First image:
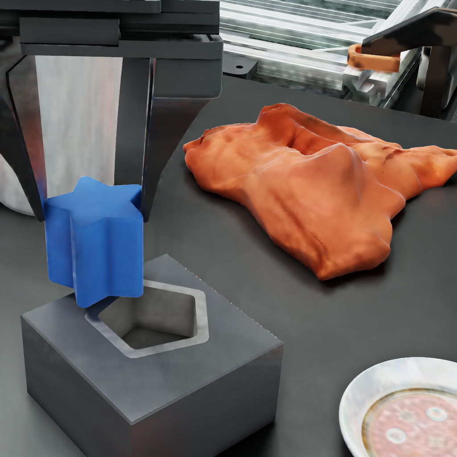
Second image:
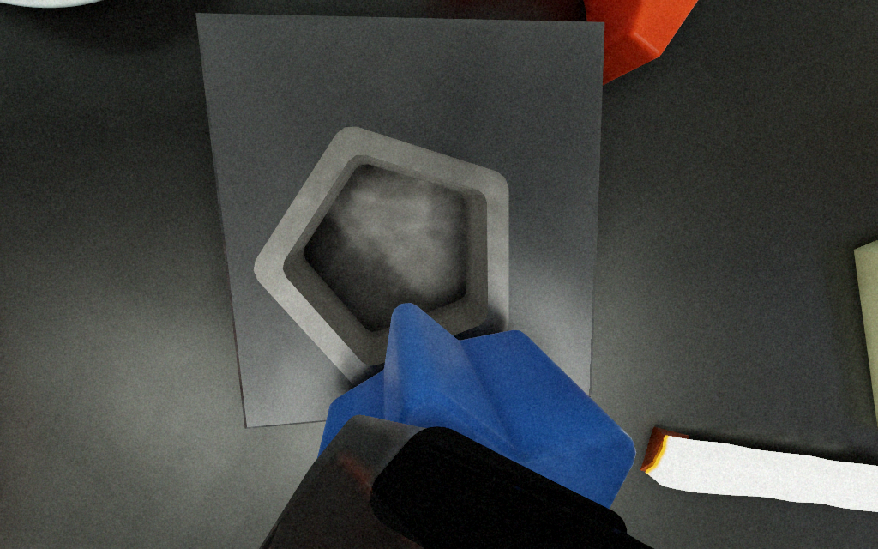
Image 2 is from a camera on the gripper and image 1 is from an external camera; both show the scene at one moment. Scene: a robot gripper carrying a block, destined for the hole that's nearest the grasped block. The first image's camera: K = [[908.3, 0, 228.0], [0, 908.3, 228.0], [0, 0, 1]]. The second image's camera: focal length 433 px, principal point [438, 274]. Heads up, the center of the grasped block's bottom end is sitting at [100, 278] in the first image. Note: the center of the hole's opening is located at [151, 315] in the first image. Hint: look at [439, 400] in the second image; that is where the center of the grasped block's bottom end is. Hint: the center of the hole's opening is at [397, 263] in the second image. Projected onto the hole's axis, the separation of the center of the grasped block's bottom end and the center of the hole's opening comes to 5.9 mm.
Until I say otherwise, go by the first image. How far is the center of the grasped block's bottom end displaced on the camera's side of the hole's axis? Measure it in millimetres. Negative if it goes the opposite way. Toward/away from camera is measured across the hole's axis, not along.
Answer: -19.0
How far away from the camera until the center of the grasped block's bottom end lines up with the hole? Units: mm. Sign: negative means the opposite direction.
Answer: -19.0
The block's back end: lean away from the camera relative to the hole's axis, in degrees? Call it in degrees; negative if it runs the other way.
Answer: +1
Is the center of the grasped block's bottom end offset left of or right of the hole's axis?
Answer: left
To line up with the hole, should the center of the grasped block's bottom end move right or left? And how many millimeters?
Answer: right, 21.9 mm
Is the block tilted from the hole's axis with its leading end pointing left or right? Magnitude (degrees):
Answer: 0 degrees
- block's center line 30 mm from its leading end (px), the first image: [98, 220]
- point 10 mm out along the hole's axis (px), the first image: [151, 297]
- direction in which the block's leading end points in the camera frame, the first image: [-0.05, 0.84, 0.54]
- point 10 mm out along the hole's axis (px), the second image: [399, 271]
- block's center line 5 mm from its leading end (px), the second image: [442, 412]
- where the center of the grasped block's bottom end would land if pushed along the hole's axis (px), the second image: [435, 388]
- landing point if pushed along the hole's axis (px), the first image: [100, 289]
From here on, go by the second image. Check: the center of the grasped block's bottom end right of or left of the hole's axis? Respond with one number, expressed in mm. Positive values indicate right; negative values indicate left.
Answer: +0.6
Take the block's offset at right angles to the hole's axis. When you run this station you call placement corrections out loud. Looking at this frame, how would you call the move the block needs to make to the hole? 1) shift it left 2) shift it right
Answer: 1
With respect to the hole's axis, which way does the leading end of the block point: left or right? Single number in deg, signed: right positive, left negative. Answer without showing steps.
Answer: 0
